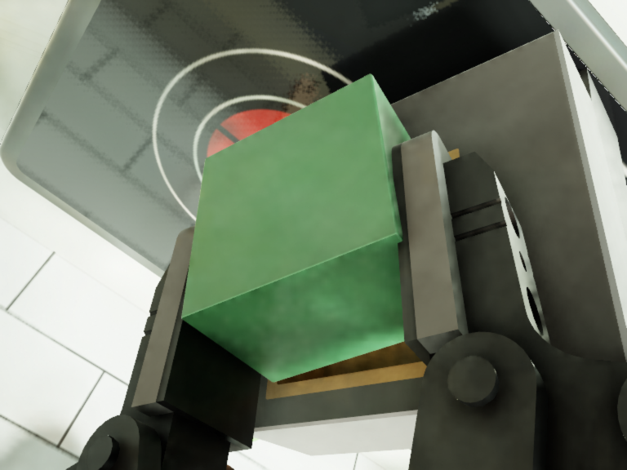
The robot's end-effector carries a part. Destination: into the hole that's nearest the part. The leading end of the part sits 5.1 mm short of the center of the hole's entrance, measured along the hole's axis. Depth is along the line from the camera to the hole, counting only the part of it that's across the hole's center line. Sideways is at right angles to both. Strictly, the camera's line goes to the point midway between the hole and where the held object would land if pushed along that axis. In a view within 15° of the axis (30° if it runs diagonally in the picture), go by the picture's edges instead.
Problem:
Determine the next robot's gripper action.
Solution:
Swing the part's rear end 8° toward the bottom of the picture, pivoting on its leading end. Twist it 10° clockwise, as seen from its rear end. Shift the part 0.0023 m away from the viewer. Then push it straight in.

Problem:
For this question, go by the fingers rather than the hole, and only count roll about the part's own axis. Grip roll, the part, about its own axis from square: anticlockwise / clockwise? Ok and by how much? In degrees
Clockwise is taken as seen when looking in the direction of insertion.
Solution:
5° anticlockwise

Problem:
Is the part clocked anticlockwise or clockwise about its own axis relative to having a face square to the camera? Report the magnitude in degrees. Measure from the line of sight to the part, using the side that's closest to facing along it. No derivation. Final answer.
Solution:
28° clockwise

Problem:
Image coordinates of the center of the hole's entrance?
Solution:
(361, 274)

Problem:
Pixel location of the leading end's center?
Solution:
(354, 269)

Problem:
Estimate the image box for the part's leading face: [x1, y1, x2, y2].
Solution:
[272, 166, 465, 383]

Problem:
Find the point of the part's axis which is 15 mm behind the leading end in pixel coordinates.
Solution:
(315, 225)

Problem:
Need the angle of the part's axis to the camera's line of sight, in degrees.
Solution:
44

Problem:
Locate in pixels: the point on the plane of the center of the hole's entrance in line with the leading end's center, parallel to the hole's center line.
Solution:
(368, 279)
